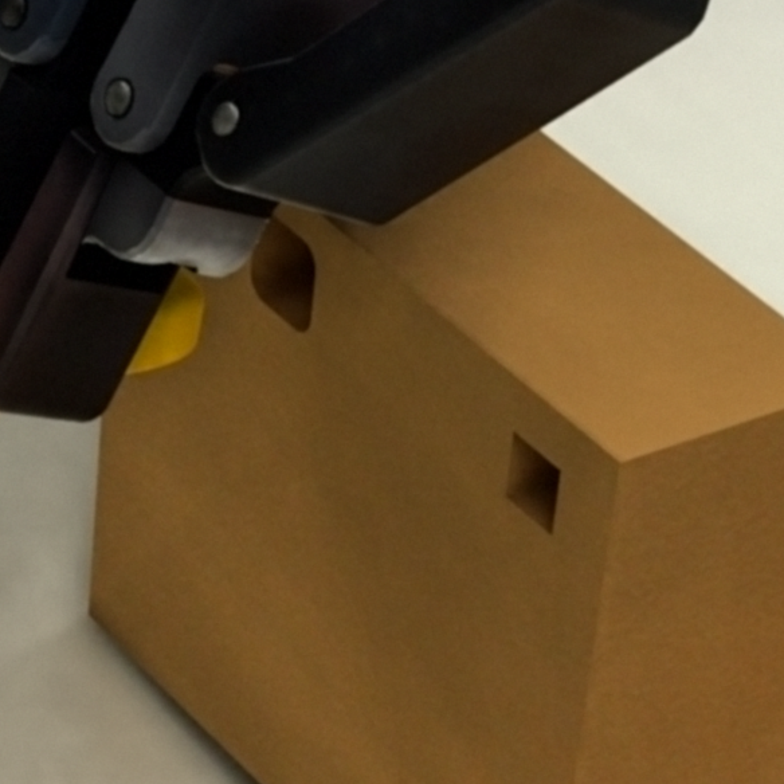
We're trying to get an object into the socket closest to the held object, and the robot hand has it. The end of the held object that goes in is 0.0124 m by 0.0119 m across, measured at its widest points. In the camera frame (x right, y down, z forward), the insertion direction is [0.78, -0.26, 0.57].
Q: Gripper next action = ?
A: Roll the object 6° anticlockwise, as seen from its back end. Then slide it straight in.
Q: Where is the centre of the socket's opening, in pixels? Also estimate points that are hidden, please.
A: (282, 271)
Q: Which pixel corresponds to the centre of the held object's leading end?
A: (184, 300)
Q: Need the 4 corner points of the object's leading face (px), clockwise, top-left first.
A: (167, 242), (213, 289), (201, 357), (155, 310)
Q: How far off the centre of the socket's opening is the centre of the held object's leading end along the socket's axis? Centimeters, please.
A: 1.52 cm
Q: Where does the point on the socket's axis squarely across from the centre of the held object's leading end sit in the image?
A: (184, 298)
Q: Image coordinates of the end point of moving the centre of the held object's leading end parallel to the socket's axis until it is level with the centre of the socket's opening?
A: (281, 272)
